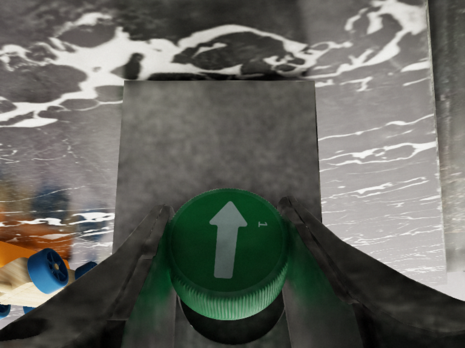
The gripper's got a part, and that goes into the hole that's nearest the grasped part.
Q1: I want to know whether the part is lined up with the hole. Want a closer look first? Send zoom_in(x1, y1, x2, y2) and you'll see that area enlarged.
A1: zoom_in(130, 118, 360, 348)
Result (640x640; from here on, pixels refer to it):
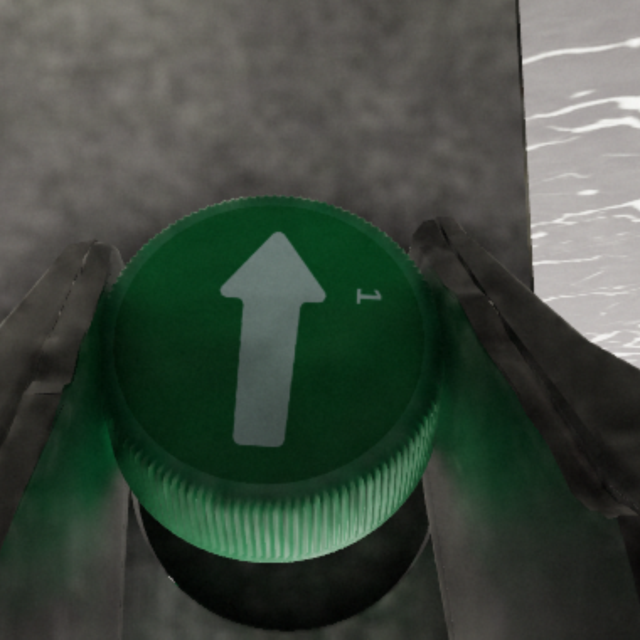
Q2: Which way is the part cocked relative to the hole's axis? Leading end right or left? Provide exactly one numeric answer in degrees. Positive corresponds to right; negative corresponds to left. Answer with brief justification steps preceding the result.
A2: Leading end at [273, 402]
10 mm back along its center line: [269, 352]
If it were straight, that would be at [273, 382]
The difference has a component of 3.4 px left
At about 11.87 px/mm, that's 3.4 / 11.87 = 0.3 mm
Its tail end leans asin(0.3 / 10) = 2° that way, so its leading end points right
Answer: 2
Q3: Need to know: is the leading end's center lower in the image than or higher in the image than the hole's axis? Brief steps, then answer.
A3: Leading end at [273, 402], hole at [286, 467]
Gap along the axis ≈ 22.9 mm
Pushed straight in, it lands at [274, 438]
Its miss has a component of 29.4 px up in the image
Scale that way ≈ 9.69 px/mm
Offset = 29.4 / 9.69 = 3.0 mm
Answer: higher
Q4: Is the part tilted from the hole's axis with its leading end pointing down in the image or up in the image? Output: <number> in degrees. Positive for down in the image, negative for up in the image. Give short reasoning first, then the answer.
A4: Leading end at [273, 402]
10 mm back along its center line: [269, 352]
If it were straight, that would be at [273, 382]
The difference has a component of 30.9 px up in the image
At about 11.75 px/mm, that's 30.9 / 11.75 = 2.6 mm
Its tail end leans asin(2.6 / 10) = 15° that way, so its leading end points down in the image
Answer: 15
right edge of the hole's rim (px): [442, 468]
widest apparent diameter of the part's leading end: 332 px
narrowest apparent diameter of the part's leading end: 303 px
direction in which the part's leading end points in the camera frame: [0.02, 0.56, 0.83]
